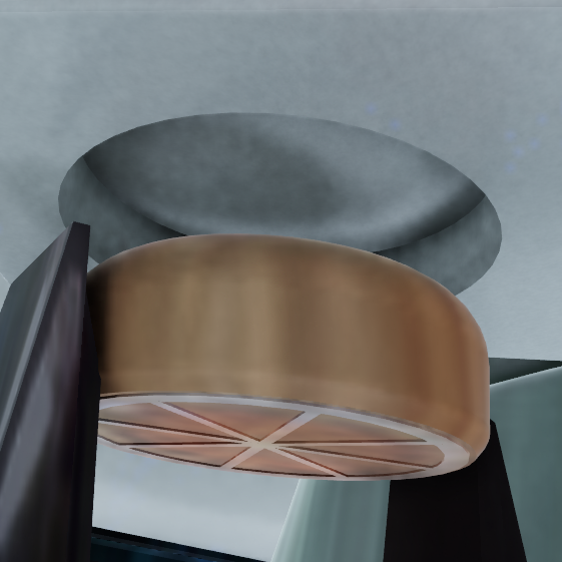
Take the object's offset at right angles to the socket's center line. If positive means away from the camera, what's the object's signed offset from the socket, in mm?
+2.6 mm

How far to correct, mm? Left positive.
0.7 mm

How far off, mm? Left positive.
-0.7 mm

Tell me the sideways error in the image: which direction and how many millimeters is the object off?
Right, 0.7 mm

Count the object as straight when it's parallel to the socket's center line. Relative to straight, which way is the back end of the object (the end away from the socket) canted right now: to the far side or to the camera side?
Far side
